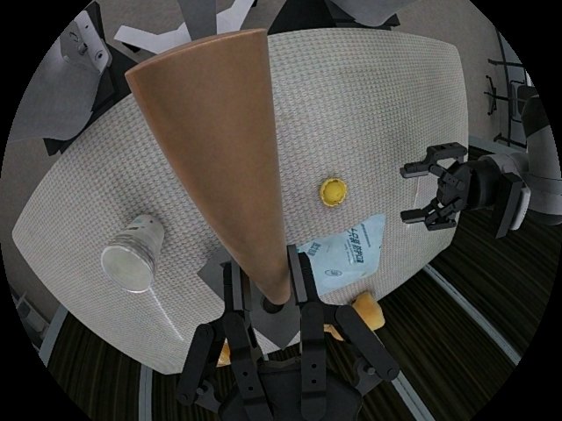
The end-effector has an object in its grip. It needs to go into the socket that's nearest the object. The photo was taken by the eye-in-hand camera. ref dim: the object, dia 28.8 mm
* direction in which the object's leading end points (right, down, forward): [0.06, 0.55, 0.83]
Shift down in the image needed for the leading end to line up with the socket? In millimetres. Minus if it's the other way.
9.4
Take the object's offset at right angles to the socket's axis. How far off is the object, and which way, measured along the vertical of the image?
9.4 mm toward the top
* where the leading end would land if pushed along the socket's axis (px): [279, 295]
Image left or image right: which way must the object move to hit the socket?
Image left
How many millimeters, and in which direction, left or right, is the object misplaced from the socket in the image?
9.0 mm, right
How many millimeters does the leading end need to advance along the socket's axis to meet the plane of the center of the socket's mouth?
Hard to tell when looking along the axis: roughly 0 to 20 mm. A look from the side would help.
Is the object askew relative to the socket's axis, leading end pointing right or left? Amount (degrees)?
0°
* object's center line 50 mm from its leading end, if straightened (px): [275, 285]
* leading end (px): [278, 293]
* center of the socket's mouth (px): [272, 302]
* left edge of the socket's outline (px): [260, 301]
